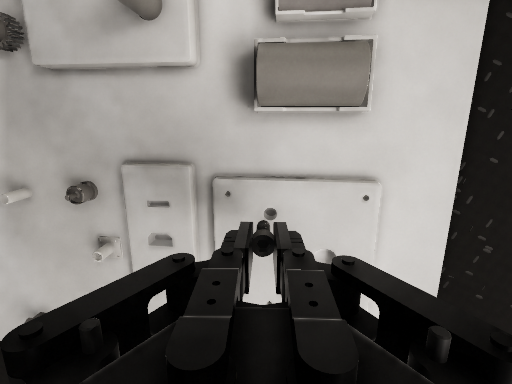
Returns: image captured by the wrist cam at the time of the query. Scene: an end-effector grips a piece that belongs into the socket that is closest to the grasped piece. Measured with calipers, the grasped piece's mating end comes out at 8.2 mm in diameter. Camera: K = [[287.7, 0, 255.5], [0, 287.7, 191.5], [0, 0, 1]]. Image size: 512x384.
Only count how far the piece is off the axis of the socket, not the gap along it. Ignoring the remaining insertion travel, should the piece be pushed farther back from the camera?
No.
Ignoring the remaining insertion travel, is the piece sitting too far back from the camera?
Yes.
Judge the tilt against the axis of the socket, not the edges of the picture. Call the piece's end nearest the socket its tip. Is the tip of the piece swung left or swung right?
It's swung left.
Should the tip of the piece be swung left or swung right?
It should be swung right.
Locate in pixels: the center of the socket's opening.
x=270, y=214
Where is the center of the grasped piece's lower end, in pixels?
x=263, y=226
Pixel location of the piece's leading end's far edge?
x=261, y=232
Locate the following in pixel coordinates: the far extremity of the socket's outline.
x=268, y=220
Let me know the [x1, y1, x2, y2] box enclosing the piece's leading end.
[256, 219, 270, 232]
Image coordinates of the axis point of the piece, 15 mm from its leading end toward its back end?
x=263, y=235
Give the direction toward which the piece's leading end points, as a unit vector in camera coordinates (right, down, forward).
[0.03, -0.25, 0.97]
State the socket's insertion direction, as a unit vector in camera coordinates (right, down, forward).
[0.12, -0.24, 0.96]
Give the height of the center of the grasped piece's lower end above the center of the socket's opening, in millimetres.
19
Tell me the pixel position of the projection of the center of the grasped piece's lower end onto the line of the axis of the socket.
x=268, y=223
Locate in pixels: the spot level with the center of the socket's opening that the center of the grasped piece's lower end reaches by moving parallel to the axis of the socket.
x=266, y=216
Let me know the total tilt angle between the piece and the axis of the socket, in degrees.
5
